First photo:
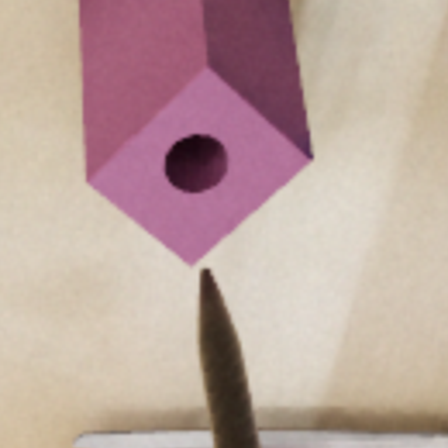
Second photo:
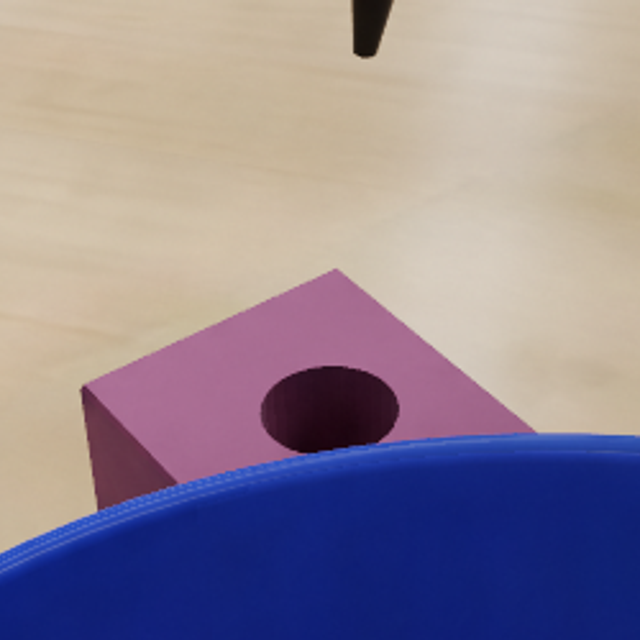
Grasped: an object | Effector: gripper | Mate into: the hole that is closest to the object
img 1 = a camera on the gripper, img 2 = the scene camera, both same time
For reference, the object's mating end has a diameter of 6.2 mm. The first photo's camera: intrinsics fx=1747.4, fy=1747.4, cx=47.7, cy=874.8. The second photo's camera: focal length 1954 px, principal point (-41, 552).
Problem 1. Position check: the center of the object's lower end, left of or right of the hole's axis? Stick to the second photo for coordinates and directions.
right

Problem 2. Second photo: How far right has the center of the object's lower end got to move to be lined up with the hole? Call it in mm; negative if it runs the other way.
-3.0

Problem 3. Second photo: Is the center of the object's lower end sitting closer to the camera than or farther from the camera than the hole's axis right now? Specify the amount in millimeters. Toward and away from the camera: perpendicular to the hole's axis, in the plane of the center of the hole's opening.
closer, 0.1 mm

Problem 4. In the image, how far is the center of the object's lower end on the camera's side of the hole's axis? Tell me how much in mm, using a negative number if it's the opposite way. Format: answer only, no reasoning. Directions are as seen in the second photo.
0.1

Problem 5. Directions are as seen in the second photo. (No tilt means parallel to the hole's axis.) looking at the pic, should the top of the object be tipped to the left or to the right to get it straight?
left

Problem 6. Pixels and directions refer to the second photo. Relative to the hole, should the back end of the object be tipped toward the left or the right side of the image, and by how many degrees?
Toward the left side, 7 degrees
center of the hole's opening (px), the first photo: (196, 164)
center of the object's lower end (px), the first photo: (205, 271)
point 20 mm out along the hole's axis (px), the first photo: (203, 242)
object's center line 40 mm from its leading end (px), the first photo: (233, 427)
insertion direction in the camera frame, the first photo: [-0.01, -0.83, 0.56]
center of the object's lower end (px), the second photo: (365, 51)
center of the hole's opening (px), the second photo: (329, 410)
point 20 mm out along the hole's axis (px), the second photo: (323, 192)
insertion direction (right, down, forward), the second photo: [0.15, 0.70, 0.70]
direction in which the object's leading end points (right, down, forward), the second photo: [0.04, 0.66, 0.75]
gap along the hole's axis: 31.0 mm
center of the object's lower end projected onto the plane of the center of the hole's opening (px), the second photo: (368, 409)
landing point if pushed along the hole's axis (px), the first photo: (193, 147)
